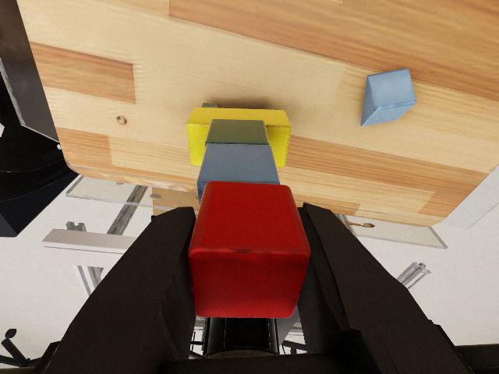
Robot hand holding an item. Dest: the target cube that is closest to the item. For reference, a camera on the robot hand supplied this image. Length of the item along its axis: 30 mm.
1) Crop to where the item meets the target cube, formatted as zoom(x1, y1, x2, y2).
zoom(150, 150, 330, 330)
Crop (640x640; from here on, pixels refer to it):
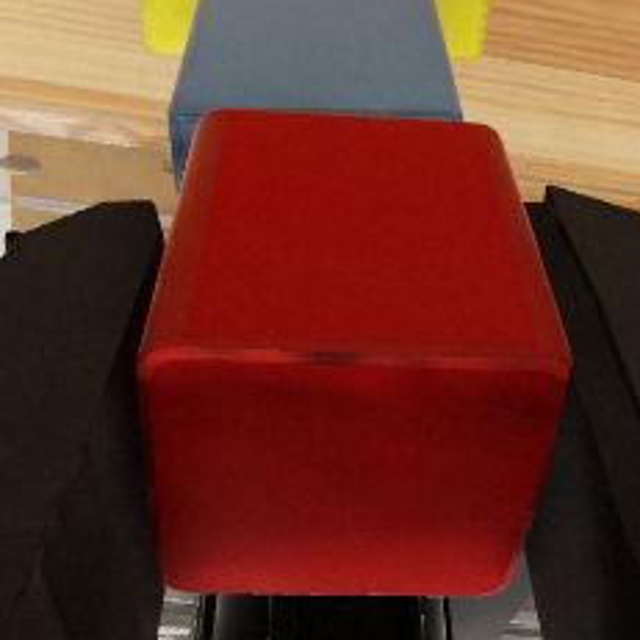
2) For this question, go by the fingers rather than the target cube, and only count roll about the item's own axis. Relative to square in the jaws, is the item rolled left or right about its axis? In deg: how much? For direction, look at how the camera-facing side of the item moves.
6 degrees right
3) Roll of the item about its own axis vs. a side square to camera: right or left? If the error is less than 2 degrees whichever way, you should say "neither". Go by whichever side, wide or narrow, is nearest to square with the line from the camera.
Right
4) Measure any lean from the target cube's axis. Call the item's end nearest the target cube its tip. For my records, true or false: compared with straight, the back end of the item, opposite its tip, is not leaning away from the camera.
True
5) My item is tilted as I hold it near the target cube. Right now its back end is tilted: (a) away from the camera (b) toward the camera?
b
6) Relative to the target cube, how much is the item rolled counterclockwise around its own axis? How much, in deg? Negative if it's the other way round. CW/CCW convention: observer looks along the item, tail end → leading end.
-3
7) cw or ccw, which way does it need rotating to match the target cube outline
ccw
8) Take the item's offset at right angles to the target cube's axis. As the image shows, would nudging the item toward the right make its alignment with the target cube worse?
Yes
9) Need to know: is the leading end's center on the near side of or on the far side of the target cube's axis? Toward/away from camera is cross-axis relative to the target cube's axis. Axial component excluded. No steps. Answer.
Near side
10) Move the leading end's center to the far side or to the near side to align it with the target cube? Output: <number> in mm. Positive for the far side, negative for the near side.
0.7
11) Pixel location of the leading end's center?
[341, 230]
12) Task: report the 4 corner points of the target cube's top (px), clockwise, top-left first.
[161, 112], [469, 116], [438, 316], [186, 315]
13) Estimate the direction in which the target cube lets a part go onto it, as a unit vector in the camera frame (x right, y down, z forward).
[-0.03, -0.60, 0.80]
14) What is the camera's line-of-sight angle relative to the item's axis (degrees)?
39
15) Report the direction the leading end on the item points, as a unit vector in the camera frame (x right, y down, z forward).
[-0.03, -0.54, 0.84]
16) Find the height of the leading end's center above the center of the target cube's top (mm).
1.6
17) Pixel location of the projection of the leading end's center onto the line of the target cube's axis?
[314, 235]
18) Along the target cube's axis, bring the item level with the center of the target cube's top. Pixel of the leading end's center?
[341, 220]
